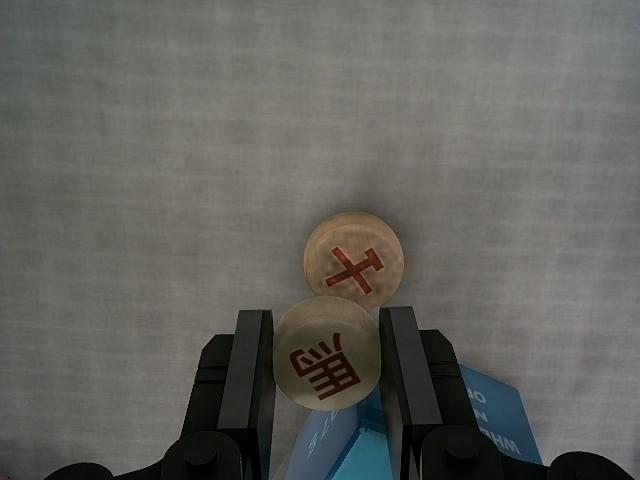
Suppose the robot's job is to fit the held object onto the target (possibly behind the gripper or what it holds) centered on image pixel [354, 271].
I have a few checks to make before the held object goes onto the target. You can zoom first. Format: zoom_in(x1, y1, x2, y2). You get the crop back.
zoom_in(190, 180, 470, 460)
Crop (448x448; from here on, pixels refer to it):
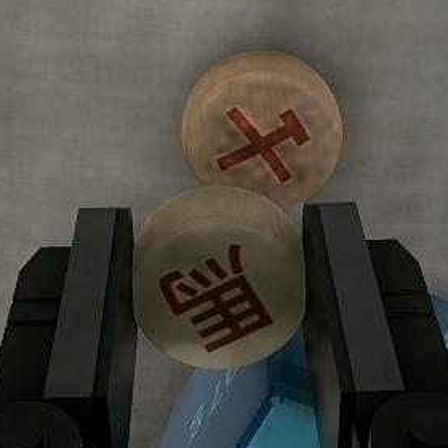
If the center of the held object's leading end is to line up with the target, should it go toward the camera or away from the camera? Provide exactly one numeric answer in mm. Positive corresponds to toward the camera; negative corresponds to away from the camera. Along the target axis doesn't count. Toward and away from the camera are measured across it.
+9.6
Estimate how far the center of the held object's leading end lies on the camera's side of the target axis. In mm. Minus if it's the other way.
-9.6
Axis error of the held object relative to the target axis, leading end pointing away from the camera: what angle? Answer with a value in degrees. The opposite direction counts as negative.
0
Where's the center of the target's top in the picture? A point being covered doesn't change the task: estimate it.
(263, 145)
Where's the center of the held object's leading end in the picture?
(218, 257)
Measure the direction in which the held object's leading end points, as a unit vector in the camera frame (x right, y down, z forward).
[-0.01, -0.39, 0.92]
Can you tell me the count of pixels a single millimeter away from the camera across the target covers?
5.8
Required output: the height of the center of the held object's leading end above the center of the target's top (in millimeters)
15.8 mm
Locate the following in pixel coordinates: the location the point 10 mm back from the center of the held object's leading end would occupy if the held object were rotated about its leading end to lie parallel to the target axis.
(219, 296)
